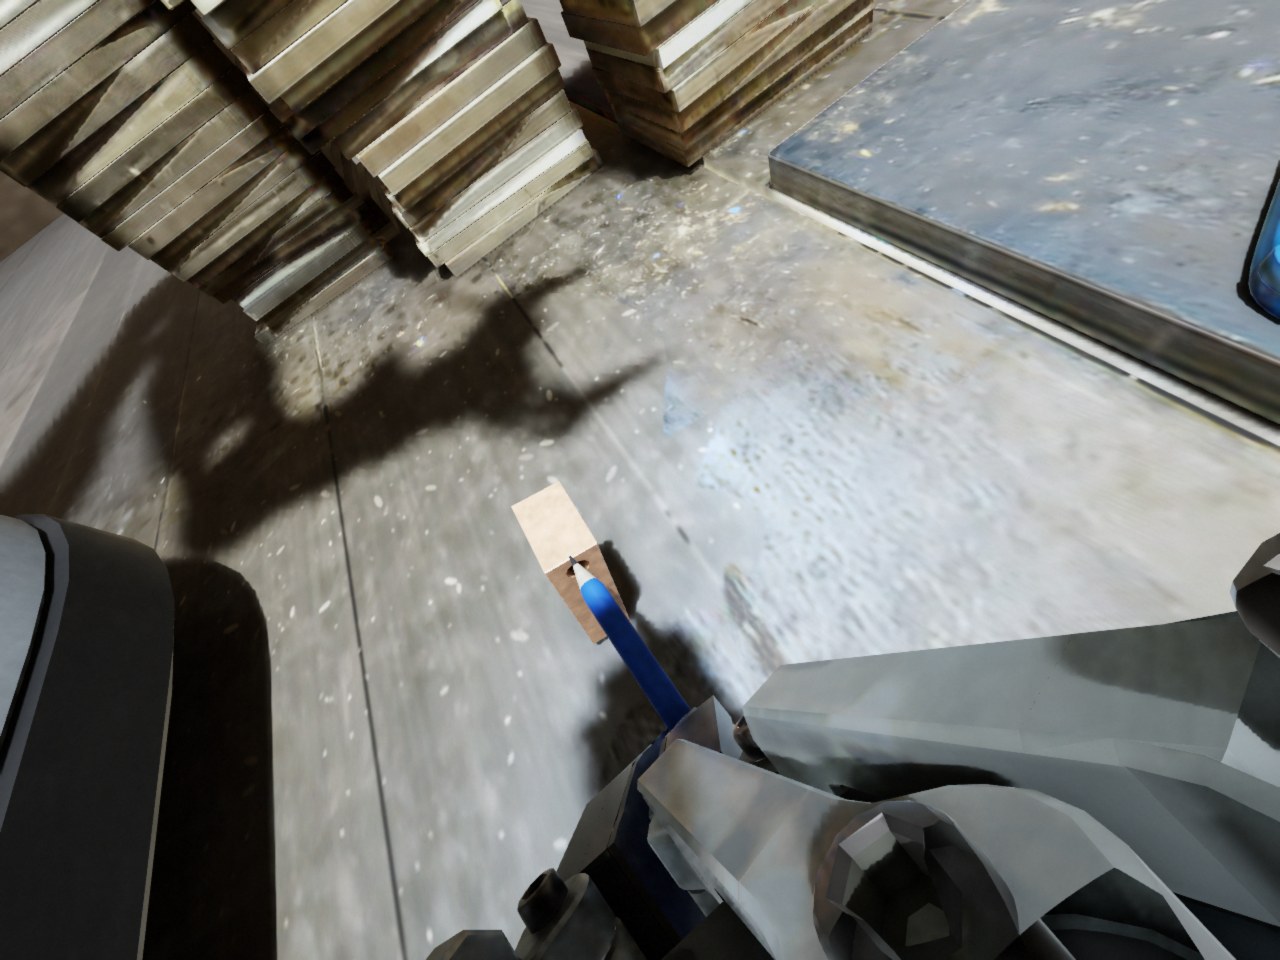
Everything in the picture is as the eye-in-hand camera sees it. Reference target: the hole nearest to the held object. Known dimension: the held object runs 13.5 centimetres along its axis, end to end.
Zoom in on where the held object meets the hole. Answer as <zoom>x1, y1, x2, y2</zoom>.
<zoom>510, 510, 650, 650</zoom>
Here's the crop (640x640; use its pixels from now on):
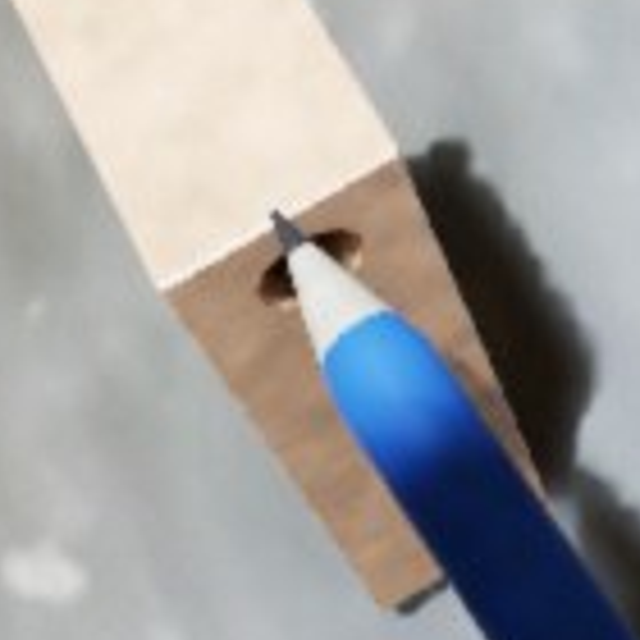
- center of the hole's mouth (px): [312, 269]
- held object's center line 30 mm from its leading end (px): [509, 563]
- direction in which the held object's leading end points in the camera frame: [-0.57, -0.63, 0.53]
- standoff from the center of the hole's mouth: 0 mm
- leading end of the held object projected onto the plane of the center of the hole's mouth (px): [272, 211]

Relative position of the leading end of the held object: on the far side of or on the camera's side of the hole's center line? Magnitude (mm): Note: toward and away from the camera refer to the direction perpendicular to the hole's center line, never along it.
camera's side, 10 mm

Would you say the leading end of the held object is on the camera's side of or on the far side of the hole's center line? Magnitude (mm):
camera's side, 10 mm

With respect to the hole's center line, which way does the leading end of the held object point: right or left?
left
